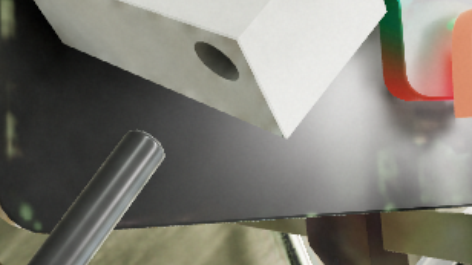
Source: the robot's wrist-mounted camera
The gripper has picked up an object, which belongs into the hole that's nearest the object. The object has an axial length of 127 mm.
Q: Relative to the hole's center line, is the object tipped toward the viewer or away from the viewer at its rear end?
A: toward
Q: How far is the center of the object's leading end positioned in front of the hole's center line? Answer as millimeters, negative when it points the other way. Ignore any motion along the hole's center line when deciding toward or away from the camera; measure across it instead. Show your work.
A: Leading end at (148, 141), hole at (216, 61)
Gap along the axis ≈ 29.4 mm
Pushed straight in, it lands at (222, 53)
Its miss has a component of 9.7 px toward the viewer
Scale that way ≈ 1.56 px/mm
Offset = 9.7 / 1.56 = 6.2 mm
Answer: 6.2
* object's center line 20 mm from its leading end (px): (100, 206)
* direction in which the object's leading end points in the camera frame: [0.59, -0.70, 0.40]
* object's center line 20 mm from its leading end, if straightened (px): (94, 204)
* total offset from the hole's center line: 6.2 mm
